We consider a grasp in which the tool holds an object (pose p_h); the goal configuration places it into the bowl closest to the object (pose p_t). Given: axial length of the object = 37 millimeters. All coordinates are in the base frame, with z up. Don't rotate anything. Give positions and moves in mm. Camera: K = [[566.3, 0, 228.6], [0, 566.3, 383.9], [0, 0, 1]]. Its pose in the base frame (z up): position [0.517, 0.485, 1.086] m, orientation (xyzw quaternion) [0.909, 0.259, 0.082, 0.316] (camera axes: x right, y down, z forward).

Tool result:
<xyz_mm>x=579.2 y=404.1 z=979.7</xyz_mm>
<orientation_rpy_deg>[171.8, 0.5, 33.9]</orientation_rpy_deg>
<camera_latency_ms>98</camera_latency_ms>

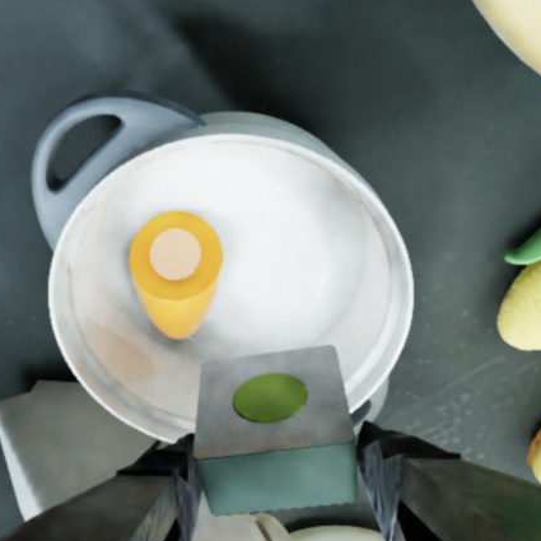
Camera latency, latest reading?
98 ms

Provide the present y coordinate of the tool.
404.1
